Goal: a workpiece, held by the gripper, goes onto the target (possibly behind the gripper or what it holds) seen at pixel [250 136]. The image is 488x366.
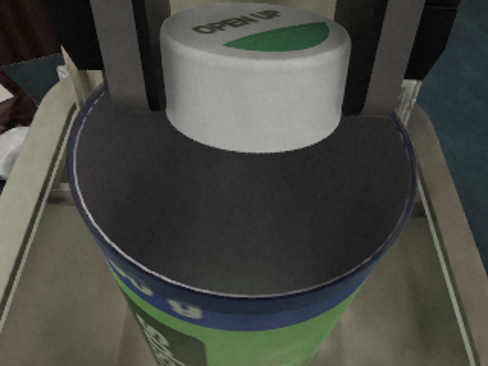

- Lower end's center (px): [254, 107]
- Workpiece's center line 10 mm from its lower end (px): [256, 51]
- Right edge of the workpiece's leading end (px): [339, 112]
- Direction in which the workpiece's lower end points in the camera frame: [-0.06, 0.77, 0.64]
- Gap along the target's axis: 7 mm
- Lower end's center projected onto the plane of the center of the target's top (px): [251, 136]
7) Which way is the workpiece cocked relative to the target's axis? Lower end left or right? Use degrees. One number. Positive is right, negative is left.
3.0
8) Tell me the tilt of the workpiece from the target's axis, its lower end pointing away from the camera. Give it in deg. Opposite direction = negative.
-15.2
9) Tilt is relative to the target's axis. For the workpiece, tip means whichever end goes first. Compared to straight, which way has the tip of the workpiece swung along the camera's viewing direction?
Toward the camera
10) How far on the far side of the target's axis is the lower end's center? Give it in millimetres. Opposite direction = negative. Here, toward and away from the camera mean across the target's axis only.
0
